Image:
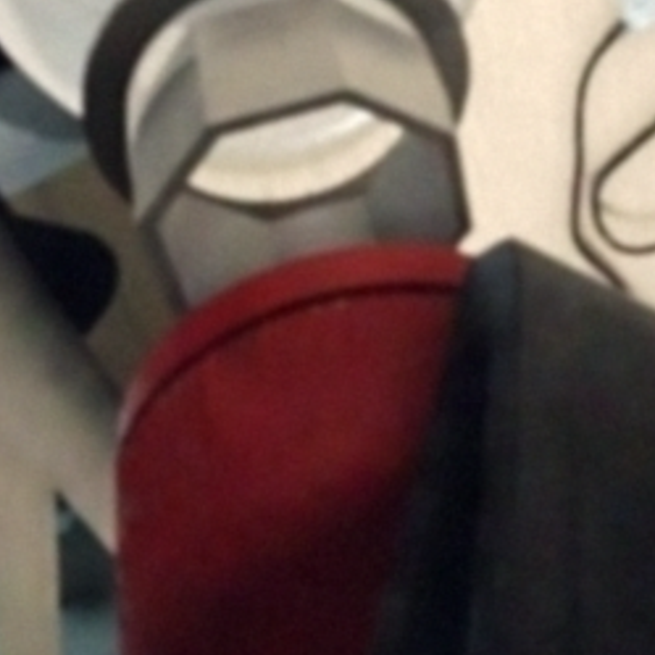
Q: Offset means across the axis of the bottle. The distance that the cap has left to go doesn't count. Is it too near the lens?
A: No

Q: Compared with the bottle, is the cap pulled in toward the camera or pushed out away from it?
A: Pushed out

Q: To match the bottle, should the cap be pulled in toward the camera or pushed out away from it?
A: Pulled in

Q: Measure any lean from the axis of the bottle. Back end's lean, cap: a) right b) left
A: b

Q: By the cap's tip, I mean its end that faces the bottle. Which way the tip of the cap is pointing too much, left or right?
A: It points too much to the right.

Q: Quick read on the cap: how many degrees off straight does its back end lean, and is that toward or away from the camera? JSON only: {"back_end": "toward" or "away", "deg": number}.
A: {"back_end": "toward", "deg": 2}
